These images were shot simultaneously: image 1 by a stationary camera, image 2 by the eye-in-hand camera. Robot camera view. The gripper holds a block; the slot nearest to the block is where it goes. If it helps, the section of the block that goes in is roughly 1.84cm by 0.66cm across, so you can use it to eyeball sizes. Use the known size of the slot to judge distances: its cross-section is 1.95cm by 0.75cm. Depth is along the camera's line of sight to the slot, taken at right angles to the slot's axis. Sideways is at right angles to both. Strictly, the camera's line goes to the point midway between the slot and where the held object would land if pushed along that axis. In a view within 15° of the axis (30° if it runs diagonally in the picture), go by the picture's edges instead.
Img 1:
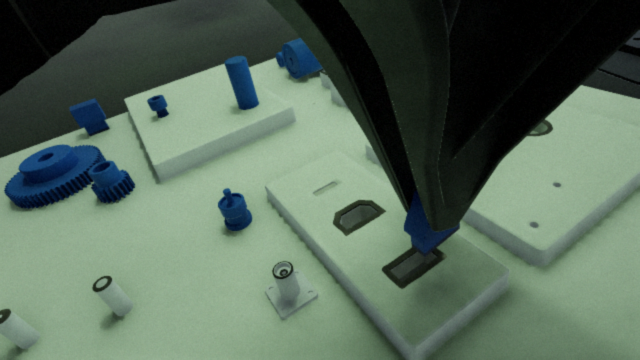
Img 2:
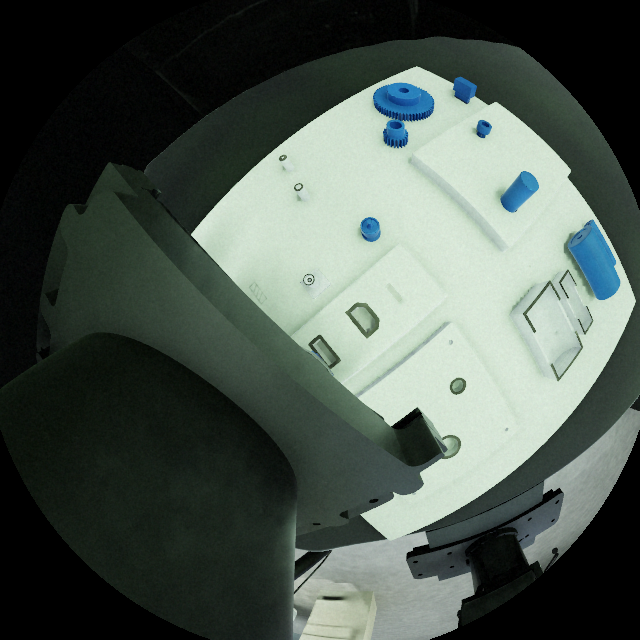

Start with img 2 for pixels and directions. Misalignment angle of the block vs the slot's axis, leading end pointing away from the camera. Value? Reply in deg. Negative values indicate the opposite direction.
-1.4
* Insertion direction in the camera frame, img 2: [0.26, 0.01, 0.96]
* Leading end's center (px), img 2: [322, 367]
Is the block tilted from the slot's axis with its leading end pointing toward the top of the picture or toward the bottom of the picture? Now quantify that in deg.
6.1° down
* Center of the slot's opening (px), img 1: [413, 262]
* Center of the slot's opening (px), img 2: [324, 352]
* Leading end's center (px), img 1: [435, 237]
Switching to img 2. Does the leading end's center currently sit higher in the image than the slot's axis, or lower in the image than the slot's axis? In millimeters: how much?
7.9 mm lower
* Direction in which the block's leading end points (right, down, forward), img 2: [0.34, 0.09, 0.94]
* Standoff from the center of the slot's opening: 12.6 mm
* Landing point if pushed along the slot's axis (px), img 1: [434, 258]
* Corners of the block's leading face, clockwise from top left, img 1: [411, 246], [445, 219], [459, 228], [424, 257]
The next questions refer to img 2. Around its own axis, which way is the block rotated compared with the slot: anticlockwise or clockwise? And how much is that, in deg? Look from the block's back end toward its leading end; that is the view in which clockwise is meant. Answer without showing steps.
0.7° anticlockwise
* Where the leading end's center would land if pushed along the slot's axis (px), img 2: [326, 363]
